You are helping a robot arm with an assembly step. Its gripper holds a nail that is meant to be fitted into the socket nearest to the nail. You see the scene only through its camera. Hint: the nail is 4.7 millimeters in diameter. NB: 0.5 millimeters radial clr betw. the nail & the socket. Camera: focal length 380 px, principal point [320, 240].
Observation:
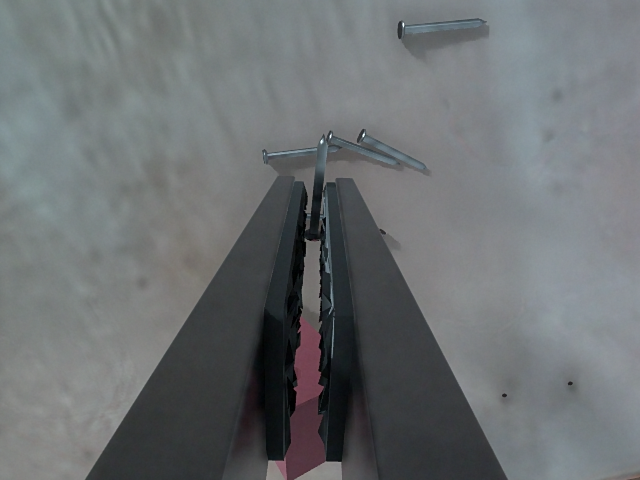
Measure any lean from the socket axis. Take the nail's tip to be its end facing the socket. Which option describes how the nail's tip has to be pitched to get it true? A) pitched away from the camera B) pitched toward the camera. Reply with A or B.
B

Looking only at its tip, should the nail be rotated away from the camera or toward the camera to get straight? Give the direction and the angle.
Toward the camera, 11.0°

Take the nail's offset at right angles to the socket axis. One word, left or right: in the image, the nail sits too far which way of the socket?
right

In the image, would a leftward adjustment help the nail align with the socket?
Yes

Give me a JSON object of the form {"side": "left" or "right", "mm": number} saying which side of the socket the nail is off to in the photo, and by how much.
{"side": "right", "mm": 7}

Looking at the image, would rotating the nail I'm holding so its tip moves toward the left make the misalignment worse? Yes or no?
Yes

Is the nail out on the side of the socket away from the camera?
Yes

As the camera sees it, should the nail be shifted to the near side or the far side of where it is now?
the near side
